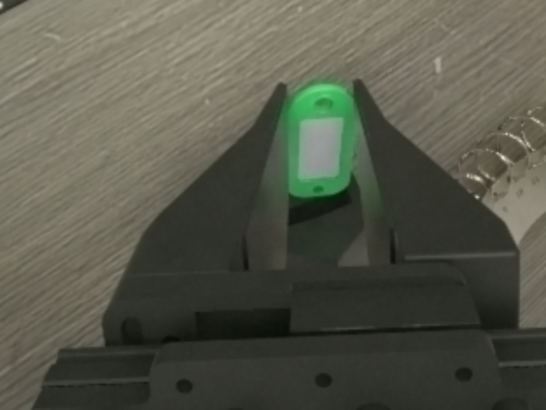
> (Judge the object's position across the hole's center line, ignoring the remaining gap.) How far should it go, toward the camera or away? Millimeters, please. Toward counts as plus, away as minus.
-3.0 mm
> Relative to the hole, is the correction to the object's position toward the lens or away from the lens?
Away from the lens
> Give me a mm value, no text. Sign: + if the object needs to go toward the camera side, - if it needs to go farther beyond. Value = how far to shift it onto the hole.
-3.0
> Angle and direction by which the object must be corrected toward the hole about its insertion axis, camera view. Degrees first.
12° counterclockwise
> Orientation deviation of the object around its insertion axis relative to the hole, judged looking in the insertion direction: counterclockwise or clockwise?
clockwise
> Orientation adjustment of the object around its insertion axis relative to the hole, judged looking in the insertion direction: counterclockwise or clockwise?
counterclockwise
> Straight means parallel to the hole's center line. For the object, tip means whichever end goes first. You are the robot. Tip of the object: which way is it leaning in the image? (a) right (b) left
b
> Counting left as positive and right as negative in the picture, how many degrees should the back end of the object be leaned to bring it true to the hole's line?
5°
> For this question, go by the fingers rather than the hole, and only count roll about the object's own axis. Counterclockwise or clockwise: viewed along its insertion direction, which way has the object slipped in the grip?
It has slipped counterclockwise in the grip.
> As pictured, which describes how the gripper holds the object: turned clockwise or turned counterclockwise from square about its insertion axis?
It's held turned counterclockwise from square.
